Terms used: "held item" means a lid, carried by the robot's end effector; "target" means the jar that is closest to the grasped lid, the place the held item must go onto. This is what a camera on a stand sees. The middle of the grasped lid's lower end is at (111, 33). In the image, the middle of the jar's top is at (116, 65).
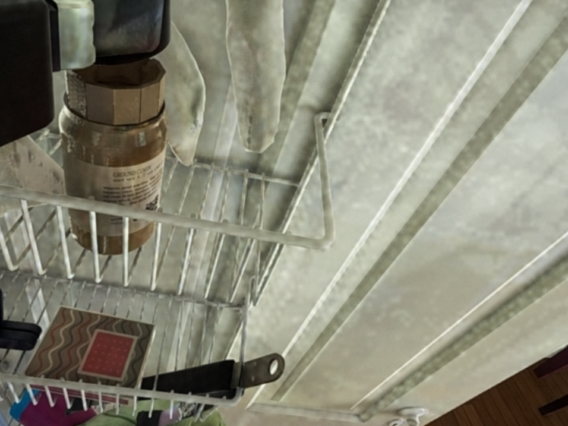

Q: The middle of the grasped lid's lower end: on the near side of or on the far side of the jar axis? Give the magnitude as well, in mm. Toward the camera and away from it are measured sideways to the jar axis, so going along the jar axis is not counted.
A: 1.6 mm to the near side
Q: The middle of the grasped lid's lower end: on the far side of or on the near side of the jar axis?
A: near side
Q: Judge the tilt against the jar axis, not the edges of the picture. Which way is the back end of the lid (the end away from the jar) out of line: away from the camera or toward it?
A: Toward it
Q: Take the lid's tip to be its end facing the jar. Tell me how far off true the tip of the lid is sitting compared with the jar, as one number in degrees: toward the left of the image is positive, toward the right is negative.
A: -8°
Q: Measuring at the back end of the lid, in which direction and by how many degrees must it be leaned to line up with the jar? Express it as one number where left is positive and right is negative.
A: -8°
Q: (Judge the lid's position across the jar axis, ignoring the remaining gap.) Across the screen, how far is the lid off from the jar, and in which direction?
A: 2.0 mm to the left
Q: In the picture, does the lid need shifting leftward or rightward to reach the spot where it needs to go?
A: It needs shifting rightward.
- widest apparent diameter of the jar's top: 102 px
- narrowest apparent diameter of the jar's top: 42 px
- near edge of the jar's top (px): (116, 89)
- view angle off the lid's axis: 63 degrees
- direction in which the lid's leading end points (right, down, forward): [-0.12, 0.68, 0.73]
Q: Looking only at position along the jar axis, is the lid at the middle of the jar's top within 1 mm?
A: no
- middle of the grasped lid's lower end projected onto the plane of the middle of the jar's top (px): (111, 66)
